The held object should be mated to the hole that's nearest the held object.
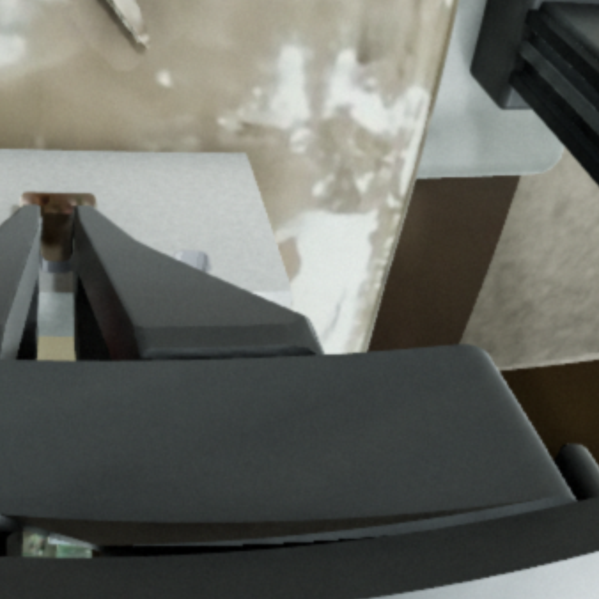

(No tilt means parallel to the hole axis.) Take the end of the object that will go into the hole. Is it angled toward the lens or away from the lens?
Away from the lens
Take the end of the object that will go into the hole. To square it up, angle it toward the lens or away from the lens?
Toward the lens
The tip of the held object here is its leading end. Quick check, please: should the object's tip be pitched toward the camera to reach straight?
Yes
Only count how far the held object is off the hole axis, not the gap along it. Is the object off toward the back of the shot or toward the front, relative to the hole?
Toward the front
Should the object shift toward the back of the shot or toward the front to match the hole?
Toward the back
